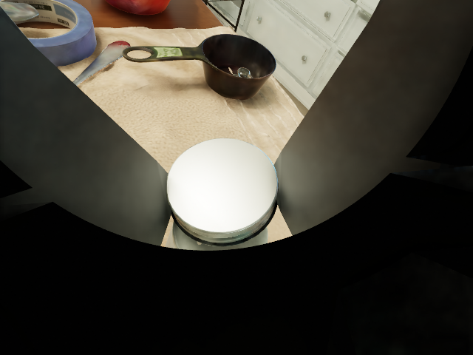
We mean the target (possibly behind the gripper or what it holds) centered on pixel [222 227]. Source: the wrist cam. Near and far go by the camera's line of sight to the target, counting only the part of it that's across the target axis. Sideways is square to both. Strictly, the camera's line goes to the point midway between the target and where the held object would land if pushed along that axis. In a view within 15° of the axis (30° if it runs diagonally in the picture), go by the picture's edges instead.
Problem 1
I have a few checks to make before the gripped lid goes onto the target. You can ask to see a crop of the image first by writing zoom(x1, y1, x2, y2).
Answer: zoom(90, 130, 300, 340)
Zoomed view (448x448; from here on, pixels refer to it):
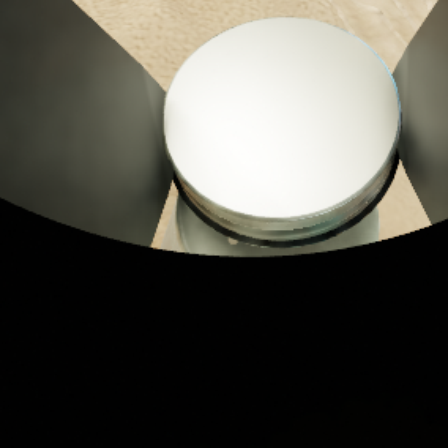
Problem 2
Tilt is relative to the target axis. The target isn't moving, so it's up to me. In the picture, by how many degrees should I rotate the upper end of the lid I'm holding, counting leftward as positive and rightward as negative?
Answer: -14°
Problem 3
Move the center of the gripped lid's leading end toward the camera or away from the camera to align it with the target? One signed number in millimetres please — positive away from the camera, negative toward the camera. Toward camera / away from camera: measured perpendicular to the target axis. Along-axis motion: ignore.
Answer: -10.5
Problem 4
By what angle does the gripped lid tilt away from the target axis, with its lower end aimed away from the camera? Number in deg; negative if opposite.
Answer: 8
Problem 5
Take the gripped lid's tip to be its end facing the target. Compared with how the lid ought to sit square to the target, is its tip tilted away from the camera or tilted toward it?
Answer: Away from the camera
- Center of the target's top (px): [282, 207]
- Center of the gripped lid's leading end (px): [284, 135]
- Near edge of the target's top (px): [238, 305]
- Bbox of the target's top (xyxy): [176, 119, 380, 315]
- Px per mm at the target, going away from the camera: 4.9
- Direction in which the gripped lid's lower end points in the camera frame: [0.01, 0.54, 0.84]
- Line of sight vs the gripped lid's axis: 30°
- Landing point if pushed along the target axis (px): [277, 151]
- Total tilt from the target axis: 16°
